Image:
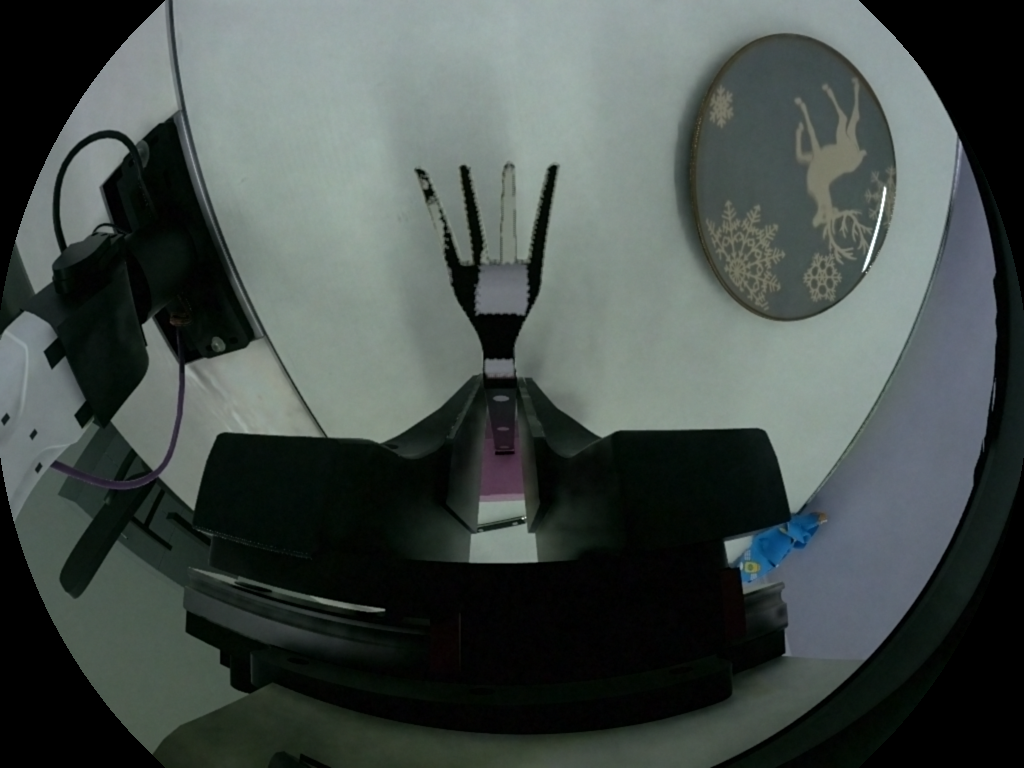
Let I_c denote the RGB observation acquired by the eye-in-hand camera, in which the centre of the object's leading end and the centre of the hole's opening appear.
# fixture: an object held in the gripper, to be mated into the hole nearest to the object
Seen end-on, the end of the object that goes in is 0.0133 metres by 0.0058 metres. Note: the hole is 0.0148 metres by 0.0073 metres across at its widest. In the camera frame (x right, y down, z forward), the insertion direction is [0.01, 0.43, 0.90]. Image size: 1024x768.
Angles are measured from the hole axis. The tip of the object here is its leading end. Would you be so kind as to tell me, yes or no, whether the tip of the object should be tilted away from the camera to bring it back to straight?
No

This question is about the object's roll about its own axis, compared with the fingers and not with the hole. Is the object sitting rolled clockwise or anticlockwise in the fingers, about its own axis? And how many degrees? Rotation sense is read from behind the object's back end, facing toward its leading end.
clockwise, 0.1°

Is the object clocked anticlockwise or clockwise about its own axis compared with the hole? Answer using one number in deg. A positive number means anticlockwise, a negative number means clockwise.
-2.0

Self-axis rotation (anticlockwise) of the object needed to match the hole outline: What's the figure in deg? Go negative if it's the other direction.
2.0

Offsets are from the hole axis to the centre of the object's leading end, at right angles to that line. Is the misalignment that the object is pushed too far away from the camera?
Yes

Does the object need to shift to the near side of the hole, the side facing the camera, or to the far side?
near
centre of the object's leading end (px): [504, 447]
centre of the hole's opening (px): [504, 449]
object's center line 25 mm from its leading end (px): [504, 438]
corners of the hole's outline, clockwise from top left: [493, 445], [514, 444], [515, 454], [493, 455]
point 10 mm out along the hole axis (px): [503, 445]
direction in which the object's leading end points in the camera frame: [-0.01, 0.38, 0.92]

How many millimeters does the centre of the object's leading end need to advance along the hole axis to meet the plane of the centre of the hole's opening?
Hard to tell at this size: about 0 to 7 mm. A closer look would settle it.
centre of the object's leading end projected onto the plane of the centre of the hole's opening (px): [504, 447]
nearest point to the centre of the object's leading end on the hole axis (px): [504, 449]
